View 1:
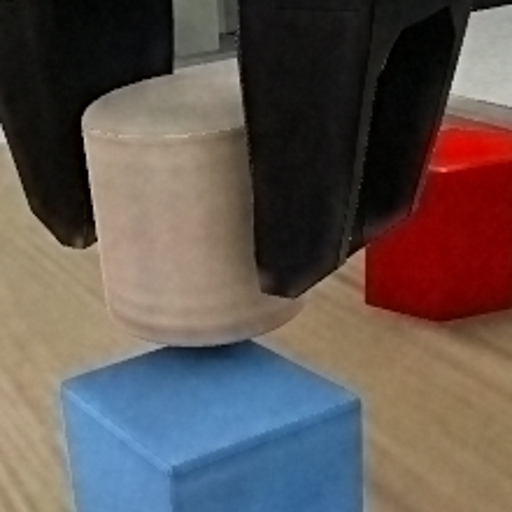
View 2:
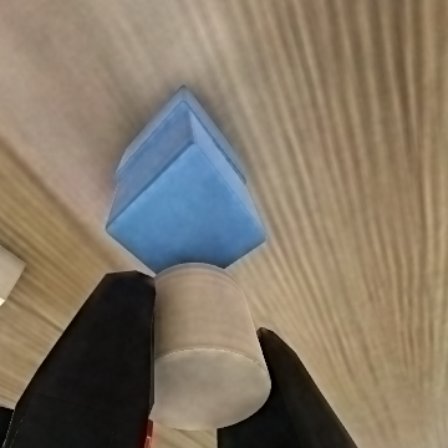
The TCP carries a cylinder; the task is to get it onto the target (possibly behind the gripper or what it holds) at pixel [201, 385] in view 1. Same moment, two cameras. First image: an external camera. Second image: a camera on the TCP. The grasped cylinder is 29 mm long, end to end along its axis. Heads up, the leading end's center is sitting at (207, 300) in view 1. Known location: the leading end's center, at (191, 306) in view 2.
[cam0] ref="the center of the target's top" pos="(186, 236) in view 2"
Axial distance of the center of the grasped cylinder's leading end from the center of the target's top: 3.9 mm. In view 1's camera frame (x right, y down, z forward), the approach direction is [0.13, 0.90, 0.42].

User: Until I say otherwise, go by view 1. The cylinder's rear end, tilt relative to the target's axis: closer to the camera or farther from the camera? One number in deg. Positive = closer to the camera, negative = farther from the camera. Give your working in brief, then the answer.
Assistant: If it were straight, the cylinder would be seen about 68° from end-on
It's seen about 64° from end-on
Its rear end leans 68 - 64 = 4° closer to the camera, so its leading end points farther from the camera
Final answer: 4
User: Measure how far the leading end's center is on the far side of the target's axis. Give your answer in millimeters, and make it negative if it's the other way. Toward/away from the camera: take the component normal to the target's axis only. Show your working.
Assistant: View 1: leading end at (207, 300), target at (201, 385)
View 2: leading end at (191, 306), target at (186, 236)
Let g be the gap along the axis, d the offset away from view 1's camera, and s the offset to the right in view 1
s ≈ 1.6 mm
In view 1 it looks 12.2 mm out along the axis: 0.9 g + 0.44 d = 12.2
In view 2 it looks 18.9 mm out along the axis: 0.51 g + 0.86 d + 0.07 s = 18.9
Solving: g = 4.0 mm, d = 19.4 mm
Final answer: 19.4
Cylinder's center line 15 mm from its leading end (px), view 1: (198, 202)
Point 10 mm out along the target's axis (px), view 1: (196, 314)
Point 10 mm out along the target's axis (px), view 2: (188, 260)
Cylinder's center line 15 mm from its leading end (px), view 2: (195, 345)
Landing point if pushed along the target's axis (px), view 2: (191, 296)
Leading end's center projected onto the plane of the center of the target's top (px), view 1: (209, 325)
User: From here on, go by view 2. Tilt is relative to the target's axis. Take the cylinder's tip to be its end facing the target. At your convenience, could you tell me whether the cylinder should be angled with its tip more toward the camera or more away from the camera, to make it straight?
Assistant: Toward
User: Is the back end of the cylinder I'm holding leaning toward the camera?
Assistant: Yes.
